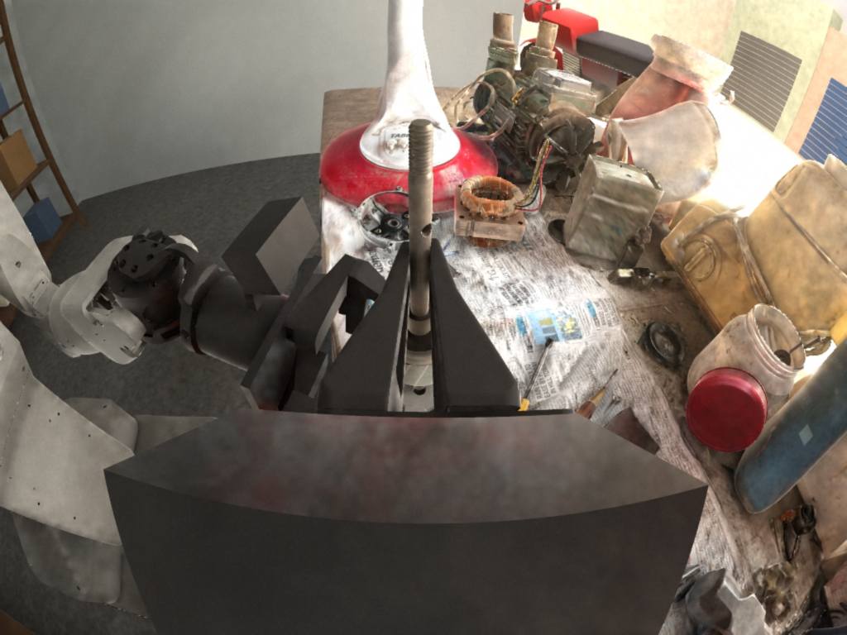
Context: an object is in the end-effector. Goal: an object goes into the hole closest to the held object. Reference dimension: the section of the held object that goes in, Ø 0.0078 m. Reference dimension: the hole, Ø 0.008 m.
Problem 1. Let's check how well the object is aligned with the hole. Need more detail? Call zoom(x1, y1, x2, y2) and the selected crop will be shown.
zoom(370, 330, 470, 430)
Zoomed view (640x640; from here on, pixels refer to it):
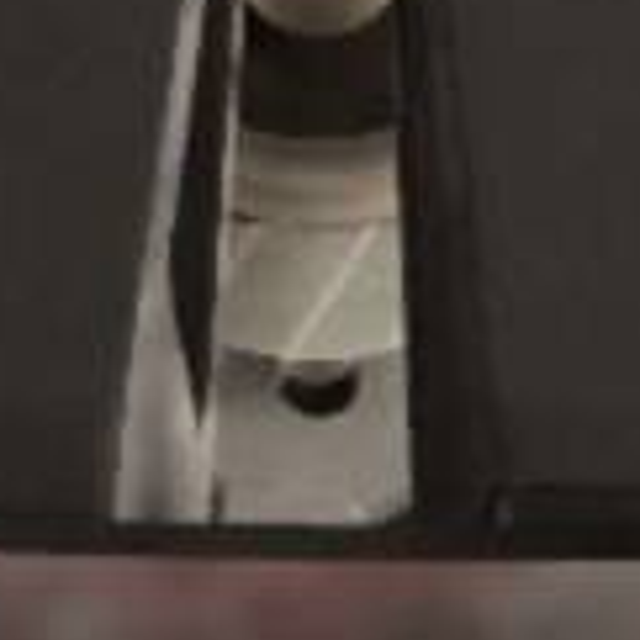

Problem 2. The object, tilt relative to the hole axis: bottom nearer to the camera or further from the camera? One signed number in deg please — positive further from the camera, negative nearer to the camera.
1

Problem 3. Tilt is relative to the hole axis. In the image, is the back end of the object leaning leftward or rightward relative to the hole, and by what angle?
Leftward, 2°

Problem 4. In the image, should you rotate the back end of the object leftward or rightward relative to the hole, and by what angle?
Rightward, 2°

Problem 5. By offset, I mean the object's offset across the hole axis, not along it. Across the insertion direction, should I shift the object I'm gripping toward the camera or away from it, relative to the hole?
I should shift it toward the camera.

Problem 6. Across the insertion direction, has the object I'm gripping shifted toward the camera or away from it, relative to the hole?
It has shifted away from the camera.

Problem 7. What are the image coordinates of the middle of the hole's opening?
(319, 380)

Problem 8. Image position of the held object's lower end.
(316, 349)

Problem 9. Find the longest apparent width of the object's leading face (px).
77

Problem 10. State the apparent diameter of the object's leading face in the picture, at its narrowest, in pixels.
68

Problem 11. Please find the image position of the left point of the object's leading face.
(277, 347)

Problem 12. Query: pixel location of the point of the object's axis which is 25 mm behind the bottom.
(317, 227)

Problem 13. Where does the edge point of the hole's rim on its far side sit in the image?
(321, 345)

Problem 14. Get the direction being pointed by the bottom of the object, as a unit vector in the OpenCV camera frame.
[-0.01, 0.60, 0.80]

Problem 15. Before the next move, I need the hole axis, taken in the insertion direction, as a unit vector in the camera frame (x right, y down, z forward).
[-0.04, 0.62, 0.78]

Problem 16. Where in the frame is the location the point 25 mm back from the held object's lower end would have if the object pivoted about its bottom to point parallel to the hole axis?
(324, 222)

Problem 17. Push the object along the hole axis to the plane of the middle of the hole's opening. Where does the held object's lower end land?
(315, 363)
